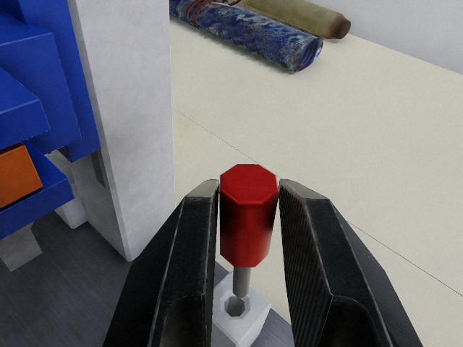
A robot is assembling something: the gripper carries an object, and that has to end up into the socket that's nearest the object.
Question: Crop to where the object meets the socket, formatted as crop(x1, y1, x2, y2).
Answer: crop(170, 237, 280, 347)
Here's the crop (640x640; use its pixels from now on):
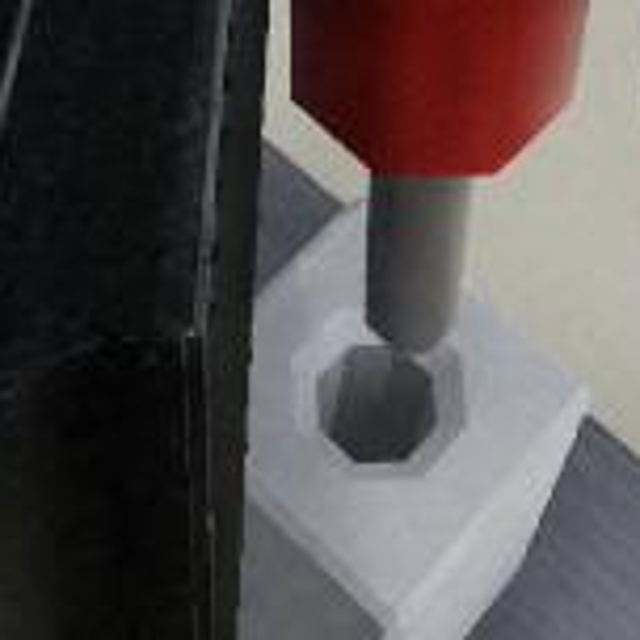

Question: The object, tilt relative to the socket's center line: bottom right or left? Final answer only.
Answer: Right

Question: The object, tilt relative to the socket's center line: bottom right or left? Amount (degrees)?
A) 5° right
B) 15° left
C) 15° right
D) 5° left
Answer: A
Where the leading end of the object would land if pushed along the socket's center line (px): [379, 450]

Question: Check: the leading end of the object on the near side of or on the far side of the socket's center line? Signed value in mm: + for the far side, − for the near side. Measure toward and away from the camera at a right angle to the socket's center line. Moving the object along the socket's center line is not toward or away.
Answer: -4

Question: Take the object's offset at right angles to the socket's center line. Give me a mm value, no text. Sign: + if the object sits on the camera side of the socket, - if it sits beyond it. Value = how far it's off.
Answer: 4
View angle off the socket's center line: 25°
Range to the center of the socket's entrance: 15.3 cm
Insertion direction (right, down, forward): [-0.10, 0.71, 0.69]
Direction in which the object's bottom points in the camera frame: [-0.02, 0.72, 0.69]
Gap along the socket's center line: 18 mm
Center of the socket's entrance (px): [379, 390]
